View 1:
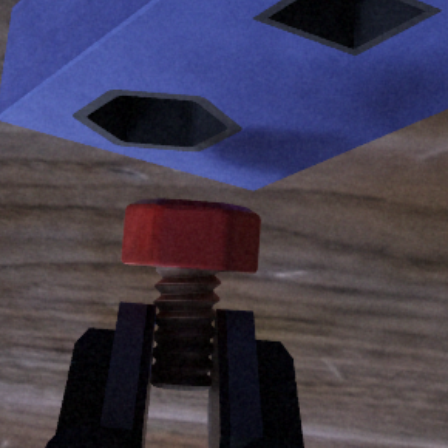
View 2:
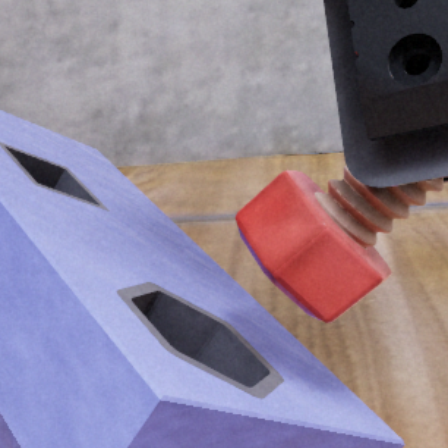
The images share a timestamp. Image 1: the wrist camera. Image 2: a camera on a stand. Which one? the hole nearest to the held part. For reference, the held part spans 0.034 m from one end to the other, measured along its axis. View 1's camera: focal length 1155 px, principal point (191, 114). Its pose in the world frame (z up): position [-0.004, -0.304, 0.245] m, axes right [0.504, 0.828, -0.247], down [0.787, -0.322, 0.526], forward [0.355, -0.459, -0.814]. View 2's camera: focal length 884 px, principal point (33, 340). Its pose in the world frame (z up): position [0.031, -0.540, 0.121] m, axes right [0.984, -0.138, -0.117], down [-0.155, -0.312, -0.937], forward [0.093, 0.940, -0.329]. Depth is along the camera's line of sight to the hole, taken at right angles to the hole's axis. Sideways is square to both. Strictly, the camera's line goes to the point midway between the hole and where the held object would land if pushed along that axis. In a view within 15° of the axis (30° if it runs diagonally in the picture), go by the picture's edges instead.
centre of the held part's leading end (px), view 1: (194, 203)
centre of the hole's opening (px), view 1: (157, 122)
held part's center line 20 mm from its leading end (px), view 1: (185, 312)
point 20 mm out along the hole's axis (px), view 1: (147, 224)
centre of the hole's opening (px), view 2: (201, 336)
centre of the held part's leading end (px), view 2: (281, 272)
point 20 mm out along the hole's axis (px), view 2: (273, 232)
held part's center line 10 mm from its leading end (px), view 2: (330, 230)
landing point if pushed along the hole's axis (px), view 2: (232, 341)
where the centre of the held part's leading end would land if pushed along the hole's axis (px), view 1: (199, 132)
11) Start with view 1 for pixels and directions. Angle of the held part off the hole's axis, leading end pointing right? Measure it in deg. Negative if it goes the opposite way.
0
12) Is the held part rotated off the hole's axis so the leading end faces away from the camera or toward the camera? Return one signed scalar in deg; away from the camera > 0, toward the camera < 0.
-14
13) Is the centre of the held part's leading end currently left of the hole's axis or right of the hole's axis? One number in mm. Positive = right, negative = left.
+8.1
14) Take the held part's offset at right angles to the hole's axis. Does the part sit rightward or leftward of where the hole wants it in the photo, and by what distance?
Rightward, 8.1 mm
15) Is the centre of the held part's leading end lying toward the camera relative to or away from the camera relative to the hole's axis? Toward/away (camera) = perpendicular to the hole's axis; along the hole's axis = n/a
away
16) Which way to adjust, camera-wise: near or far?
Near.
